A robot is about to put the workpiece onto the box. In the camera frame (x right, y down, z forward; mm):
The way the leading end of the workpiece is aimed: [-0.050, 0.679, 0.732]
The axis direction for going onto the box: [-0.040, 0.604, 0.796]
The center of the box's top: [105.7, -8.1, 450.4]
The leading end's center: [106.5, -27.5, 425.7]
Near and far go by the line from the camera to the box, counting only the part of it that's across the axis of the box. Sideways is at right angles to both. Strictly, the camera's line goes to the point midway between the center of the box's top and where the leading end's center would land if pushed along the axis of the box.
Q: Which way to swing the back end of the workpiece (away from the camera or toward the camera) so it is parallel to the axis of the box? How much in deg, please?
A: Toward, 5°
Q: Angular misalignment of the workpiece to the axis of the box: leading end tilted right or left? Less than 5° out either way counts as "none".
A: none
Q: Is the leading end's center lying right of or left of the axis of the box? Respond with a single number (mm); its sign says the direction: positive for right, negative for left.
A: -0.6
